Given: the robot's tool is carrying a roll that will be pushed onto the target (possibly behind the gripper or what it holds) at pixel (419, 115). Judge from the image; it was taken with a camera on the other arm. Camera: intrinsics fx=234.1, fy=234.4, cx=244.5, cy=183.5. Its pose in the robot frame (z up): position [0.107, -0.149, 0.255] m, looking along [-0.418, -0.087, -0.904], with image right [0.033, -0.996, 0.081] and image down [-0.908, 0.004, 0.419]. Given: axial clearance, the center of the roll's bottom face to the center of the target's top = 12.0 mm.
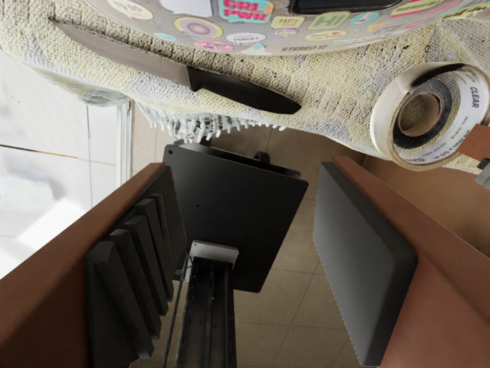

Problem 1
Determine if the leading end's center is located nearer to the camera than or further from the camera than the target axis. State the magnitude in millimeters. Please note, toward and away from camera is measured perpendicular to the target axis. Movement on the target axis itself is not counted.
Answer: nearer, 12.9 mm

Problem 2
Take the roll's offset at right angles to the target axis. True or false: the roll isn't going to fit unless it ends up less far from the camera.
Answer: False

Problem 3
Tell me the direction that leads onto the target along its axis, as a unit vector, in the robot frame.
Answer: [0.00, 0.00, -1.00]

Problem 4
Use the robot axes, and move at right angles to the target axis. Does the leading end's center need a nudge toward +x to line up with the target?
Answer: no

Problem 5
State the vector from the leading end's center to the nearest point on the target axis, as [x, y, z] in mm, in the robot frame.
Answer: [-2.0, -12.7, 0.0]

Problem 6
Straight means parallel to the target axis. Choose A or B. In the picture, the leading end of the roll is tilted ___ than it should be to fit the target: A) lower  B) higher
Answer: B

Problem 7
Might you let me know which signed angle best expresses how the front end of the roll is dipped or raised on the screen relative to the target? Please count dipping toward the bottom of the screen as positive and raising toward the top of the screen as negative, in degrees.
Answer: -3.1°
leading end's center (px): [417, 114]
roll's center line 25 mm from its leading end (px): [437, 120]
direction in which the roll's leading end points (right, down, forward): [-0.08, -0.47, 0.88]
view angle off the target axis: 41.0 degrees
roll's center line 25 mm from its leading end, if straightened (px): [438, 119]
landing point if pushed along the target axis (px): [408, 113]
